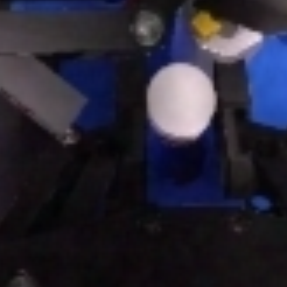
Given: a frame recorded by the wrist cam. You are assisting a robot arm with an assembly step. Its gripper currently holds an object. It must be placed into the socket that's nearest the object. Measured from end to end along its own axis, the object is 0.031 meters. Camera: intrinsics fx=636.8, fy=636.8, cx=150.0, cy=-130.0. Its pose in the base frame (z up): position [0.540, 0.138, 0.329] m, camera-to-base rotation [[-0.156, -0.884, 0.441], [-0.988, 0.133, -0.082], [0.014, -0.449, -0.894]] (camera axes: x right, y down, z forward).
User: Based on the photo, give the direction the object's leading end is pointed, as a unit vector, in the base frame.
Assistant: [-0.02, -0.01, -1.00]
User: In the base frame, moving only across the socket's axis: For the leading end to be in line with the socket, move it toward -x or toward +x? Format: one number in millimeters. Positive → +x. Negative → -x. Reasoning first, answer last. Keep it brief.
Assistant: Move to the right ≈ 1.5 mm, along [-0.16, -0.99, 0.00]
Move toward the bottom of the picture ≈ 9.9 mm, along [-0.99, 0.16, 0.00]
x: 1.5 × -0.16 + 9.9 × -0.99 = -10.0 mm
Answer: -10.0
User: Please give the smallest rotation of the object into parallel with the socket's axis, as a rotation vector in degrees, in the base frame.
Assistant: [1, -1, 0]
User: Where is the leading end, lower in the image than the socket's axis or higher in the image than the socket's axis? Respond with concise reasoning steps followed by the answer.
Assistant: Leading end at (176, 114), socket at (180, 152)
Gap along the axis ≈ 12.7 mm
Pushed straight in, it lands at (174, 118)
Its miss has a component of 33.9 px toward the top of the picture
Scale that way ≈ 3.42 px/mm
Offset = 33.9 / 3.42 = 9.9 mm
Answer: Higher
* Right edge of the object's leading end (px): (206, 114)
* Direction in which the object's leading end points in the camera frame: [0.00, 0.47, 0.88]
